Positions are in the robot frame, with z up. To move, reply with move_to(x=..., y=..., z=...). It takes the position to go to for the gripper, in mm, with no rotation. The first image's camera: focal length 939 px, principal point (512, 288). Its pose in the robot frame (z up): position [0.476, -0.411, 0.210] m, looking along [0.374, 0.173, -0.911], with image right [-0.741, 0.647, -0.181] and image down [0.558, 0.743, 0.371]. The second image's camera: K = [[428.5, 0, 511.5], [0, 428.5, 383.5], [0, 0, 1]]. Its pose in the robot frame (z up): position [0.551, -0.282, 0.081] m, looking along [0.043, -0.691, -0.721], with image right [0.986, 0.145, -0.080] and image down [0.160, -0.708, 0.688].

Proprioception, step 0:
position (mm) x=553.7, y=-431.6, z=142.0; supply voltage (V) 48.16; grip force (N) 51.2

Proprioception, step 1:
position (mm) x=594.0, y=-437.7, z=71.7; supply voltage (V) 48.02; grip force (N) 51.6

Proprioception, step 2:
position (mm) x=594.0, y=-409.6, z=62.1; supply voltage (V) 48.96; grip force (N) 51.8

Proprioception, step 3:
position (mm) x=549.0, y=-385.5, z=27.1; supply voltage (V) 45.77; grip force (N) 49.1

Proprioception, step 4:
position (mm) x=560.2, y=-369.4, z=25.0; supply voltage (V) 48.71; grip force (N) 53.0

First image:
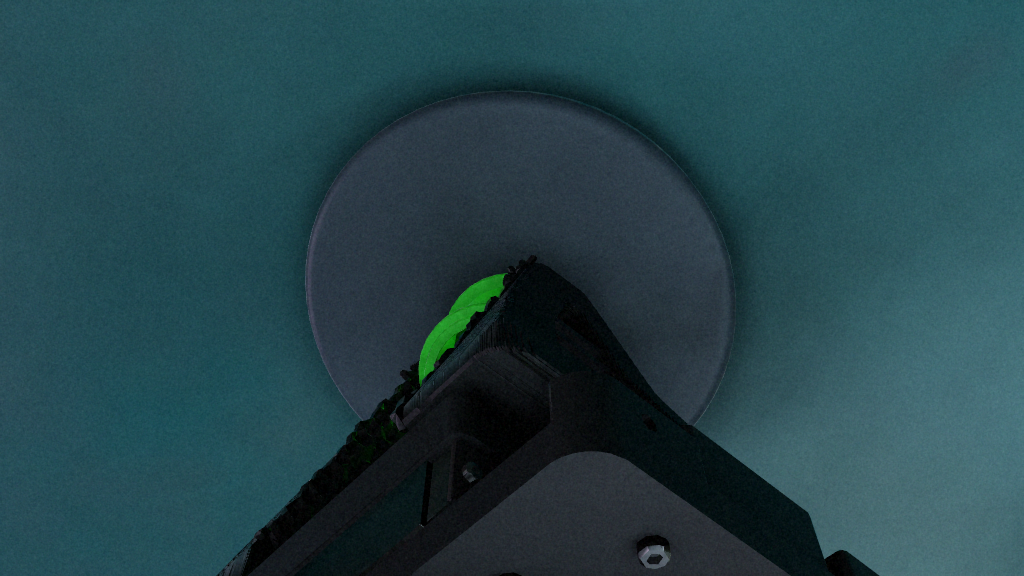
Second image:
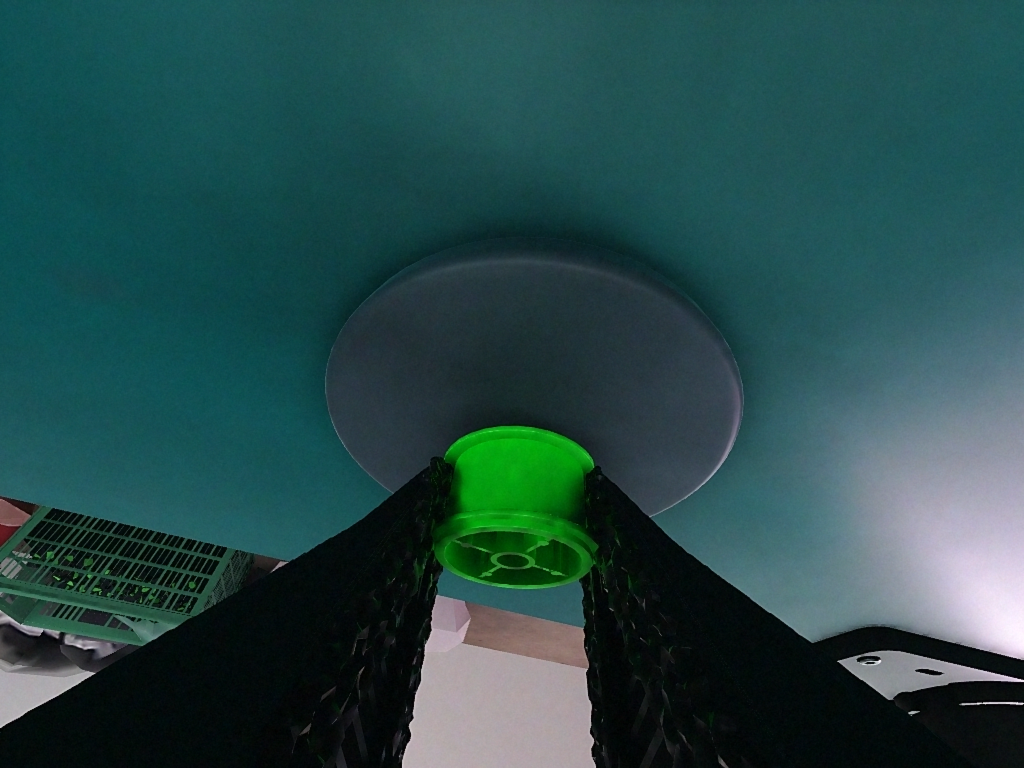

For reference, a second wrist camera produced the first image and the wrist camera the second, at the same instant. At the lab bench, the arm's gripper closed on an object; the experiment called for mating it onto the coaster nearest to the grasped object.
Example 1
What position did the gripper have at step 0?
x=553.7, y=-431.6, z=142.0
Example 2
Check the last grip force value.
53.0 N
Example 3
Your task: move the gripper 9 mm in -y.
move_to(x=560.2, y=-378.4, z=25.0)
